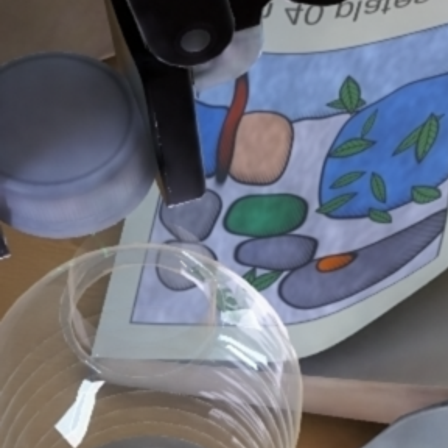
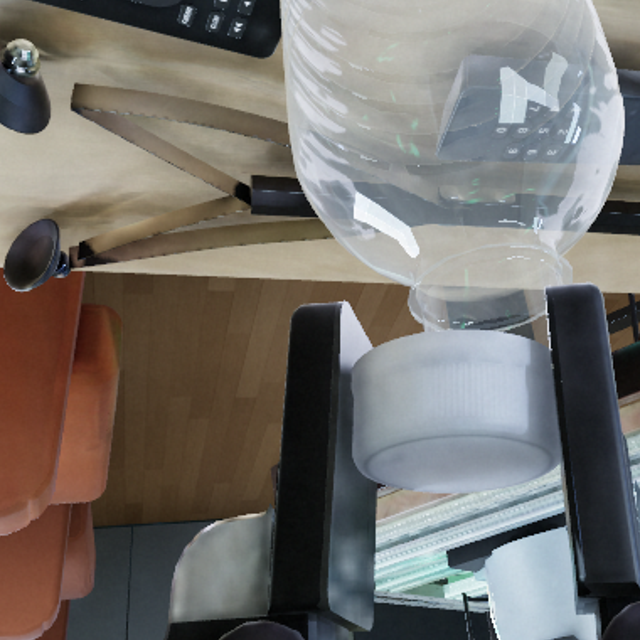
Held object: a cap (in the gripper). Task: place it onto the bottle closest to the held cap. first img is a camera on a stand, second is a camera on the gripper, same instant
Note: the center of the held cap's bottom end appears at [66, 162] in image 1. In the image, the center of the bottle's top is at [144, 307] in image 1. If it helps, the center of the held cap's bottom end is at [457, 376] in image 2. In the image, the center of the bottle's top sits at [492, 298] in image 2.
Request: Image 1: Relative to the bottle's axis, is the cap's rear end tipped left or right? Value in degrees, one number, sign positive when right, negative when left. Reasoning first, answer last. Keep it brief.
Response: Leading end at [66, 162]
10 mm back along its center line: [54, 125]
If it were straight, that would be at [62, 123]
The difference has a component of 8.4 px left
At about 6.98 px/mm, that's 8.4 / 6.98 = 1.2 mm
Its rear end leans asin(1.2 / 10) = 7° that way, so its leading end points right
So: -7
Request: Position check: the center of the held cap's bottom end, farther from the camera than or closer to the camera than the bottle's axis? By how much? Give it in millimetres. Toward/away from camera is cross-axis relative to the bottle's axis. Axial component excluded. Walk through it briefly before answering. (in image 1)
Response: Image 1: leading end at [66, 162], bottle at [144, 307]
Image 2: leading end at [457, 376], bottle at [492, 298]
Let g be the gap along the axis, d the offset away from image 1's camera, and s the offset to the right in image 1
s ≈ -10.8 mm
In image 1 it looks 23.3 mm out along the axis: 0.48 g + 0.87 d + 0.05 s = 23.3
In image 2 it looks 9.2 mm out along the axis: 0.87 g - 0.47 d + 0.12 s = 9.2
Solving: g = 20.7 mm, d = 16.0 mm
So: Farther, 16.0 mm
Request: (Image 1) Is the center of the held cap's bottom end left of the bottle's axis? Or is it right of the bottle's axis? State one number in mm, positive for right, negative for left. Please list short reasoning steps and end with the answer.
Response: Leading end at [66, 162], bottle at [144, 307]
Gap along the axis ≈ 20.5 mm
Pushed straight on, it lands at [74, 231]
Its miss has a component of 65.2 px left
Scale that way ≈ 6.06 px/mm
Offset = 65.2 / 6.06 = 10.8 mm
So: -10.8
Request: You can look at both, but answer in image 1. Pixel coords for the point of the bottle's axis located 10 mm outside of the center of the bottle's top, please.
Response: [143, 277]
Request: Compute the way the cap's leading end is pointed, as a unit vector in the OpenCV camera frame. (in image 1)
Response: [-0.15, 0.44, 0.89]
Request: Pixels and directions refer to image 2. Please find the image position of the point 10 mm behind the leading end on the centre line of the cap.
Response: [459, 449]
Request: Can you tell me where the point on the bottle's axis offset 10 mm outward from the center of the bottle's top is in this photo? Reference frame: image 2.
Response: [503, 352]
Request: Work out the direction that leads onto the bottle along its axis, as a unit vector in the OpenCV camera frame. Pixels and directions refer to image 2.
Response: [-0.16, -0.84, 0.52]
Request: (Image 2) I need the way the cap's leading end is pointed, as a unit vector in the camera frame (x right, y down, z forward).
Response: [-0.03, -0.86, 0.51]
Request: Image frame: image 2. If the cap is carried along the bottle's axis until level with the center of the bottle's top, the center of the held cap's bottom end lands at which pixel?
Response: [436, 248]
